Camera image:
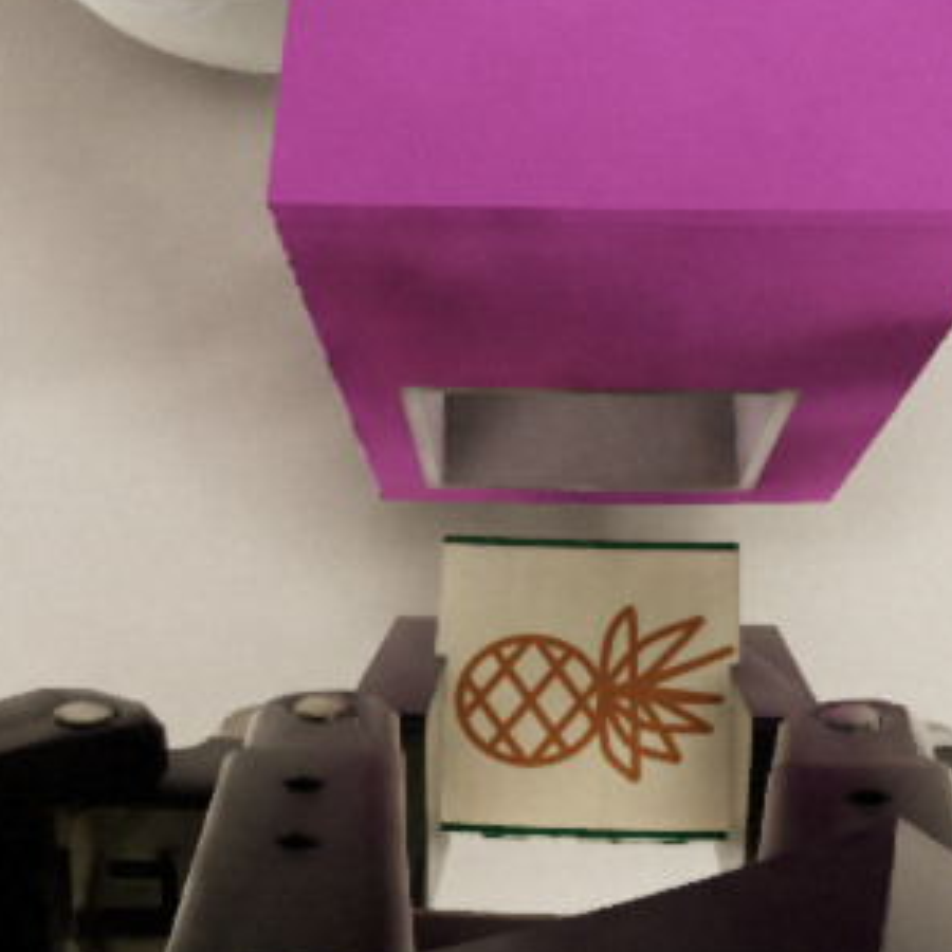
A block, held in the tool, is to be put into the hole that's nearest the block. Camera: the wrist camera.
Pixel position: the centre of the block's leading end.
(592, 568)
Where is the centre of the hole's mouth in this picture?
(594, 445)
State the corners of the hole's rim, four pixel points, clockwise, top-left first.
(417, 391), (782, 394), (738, 487), (440, 484)
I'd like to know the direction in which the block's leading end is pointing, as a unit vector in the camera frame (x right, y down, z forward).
[0.04, -0.88, 0.48]
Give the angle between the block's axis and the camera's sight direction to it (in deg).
79
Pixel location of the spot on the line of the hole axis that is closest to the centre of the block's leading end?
(594, 544)
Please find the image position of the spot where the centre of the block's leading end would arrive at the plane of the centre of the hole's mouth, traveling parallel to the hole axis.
(593, 476)
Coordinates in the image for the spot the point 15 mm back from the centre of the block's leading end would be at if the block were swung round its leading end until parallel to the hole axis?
(591, 705)
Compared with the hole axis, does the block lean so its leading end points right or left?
right
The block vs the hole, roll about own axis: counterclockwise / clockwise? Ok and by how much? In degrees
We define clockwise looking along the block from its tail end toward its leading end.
2° counterclockwise
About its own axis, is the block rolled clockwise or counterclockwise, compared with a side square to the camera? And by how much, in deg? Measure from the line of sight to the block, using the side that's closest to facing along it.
1° counterclockwise
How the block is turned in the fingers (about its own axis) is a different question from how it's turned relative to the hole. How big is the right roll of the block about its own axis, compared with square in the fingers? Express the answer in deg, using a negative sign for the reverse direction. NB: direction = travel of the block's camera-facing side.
-1
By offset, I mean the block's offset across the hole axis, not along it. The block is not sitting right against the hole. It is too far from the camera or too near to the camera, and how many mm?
Too far from the camera, by 12.2 mm.
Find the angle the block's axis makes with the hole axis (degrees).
2
